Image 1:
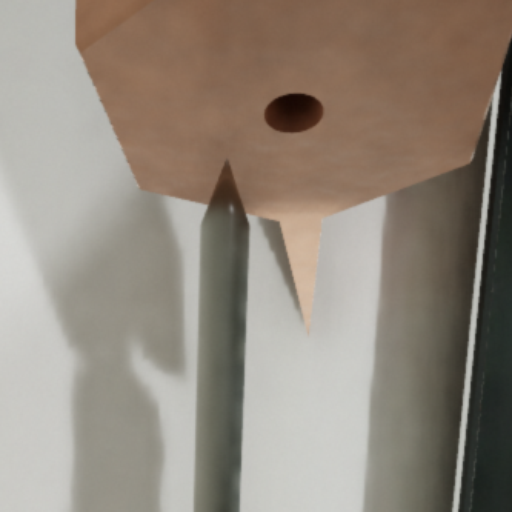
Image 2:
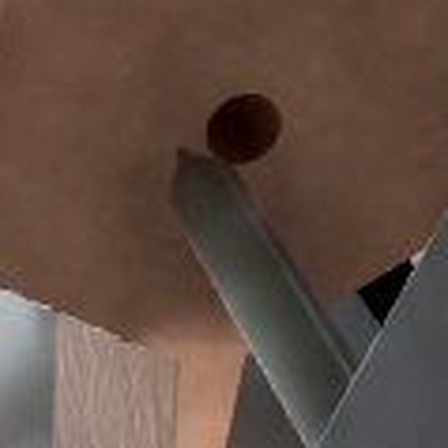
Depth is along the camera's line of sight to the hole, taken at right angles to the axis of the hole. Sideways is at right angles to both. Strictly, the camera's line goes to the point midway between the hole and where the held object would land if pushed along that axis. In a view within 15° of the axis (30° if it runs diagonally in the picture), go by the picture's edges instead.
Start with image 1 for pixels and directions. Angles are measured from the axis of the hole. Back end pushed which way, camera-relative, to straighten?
Toward the camera.
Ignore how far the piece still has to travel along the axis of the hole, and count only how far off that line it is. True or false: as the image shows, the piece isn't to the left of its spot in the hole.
False
